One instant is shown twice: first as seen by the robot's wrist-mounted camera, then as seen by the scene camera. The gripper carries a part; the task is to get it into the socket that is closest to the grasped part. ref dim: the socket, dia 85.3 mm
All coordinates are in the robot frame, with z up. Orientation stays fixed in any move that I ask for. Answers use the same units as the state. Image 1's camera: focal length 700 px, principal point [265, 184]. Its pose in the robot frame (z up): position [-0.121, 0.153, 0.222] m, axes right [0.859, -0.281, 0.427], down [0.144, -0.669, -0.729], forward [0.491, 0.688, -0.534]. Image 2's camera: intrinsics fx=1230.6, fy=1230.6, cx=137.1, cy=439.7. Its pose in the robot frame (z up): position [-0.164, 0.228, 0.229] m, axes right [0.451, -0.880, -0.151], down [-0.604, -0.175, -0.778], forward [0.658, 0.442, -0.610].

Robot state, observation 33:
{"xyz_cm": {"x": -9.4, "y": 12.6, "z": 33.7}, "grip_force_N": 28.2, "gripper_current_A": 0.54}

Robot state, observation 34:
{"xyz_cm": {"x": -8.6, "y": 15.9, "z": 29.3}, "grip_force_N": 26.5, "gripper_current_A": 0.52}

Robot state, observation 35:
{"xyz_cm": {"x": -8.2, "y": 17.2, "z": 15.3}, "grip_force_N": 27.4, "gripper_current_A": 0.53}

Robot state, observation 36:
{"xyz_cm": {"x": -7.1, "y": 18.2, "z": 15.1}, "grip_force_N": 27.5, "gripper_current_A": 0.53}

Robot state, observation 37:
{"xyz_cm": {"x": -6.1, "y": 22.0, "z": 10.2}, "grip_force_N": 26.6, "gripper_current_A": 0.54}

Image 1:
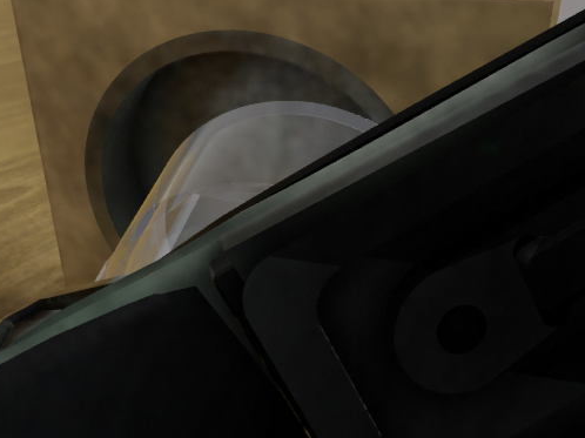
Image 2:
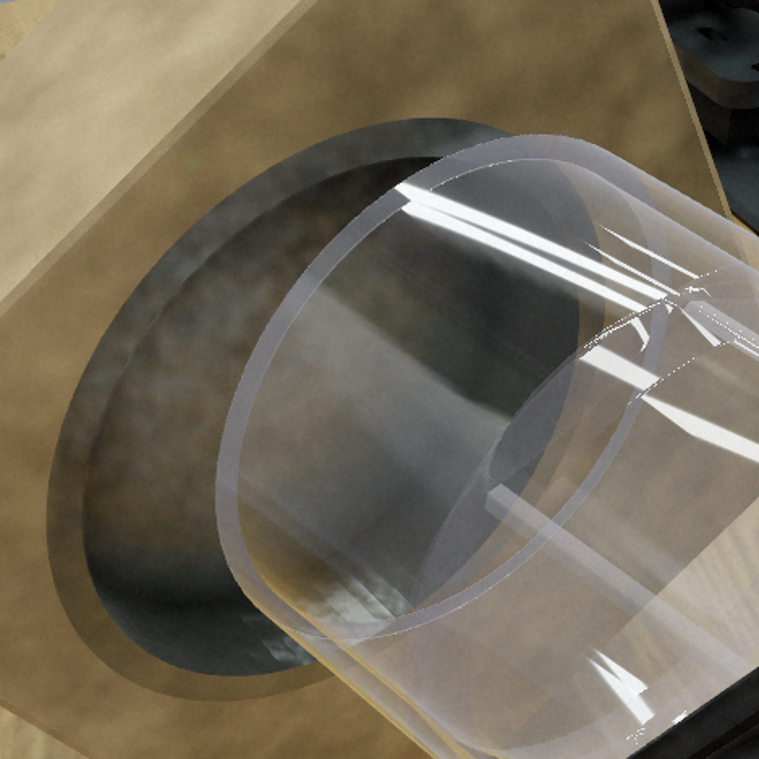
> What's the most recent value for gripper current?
0.54 A
